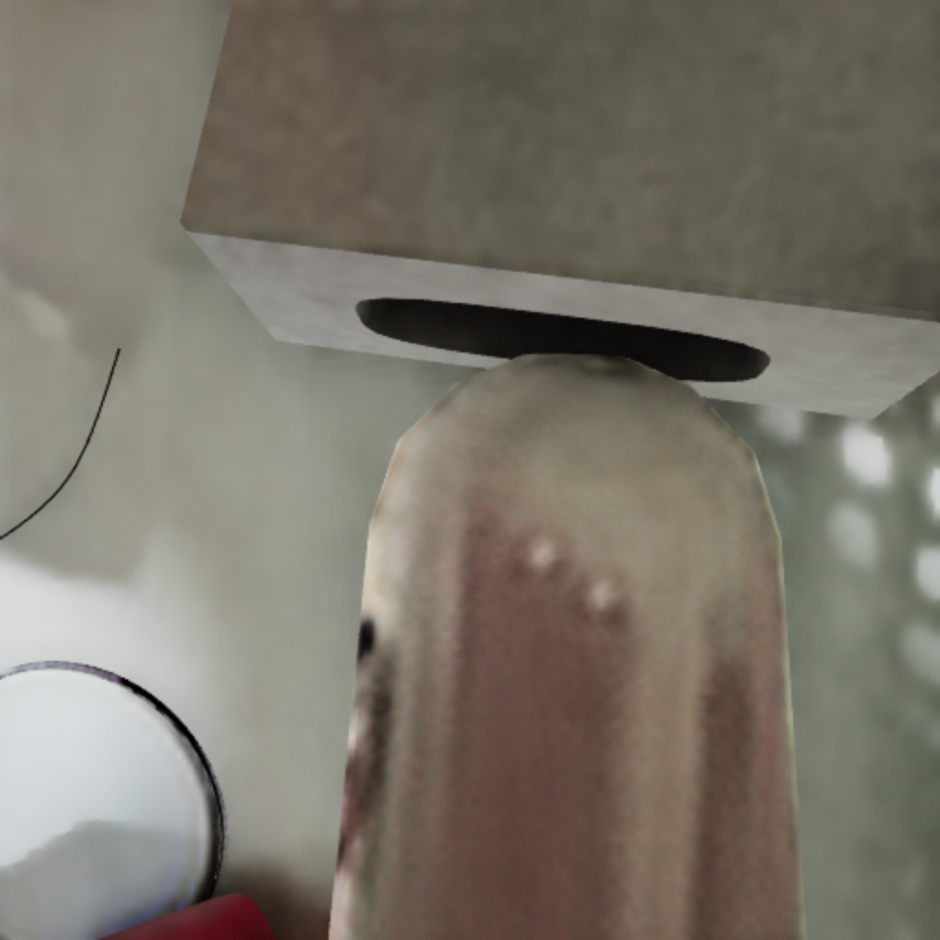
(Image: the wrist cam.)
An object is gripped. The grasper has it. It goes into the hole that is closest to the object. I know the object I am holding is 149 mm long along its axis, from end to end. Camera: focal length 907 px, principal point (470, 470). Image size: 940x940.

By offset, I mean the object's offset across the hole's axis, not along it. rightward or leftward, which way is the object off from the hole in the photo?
rightward
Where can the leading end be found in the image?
(574, 361)
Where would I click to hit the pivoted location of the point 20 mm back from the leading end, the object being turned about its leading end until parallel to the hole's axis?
(542, 583)
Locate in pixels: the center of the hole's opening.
(557, 342)
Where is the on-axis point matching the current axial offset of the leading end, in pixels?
(554, 360)
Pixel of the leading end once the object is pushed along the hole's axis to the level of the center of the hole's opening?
(577, 343)
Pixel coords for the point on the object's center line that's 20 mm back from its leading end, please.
(570, 580)
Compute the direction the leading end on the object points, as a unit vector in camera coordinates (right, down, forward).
[0.06, -0.94, 0.34]
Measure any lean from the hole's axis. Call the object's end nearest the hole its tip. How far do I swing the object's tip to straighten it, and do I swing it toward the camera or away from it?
9°, toward the camera
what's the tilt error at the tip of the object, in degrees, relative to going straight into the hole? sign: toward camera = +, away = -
-9°
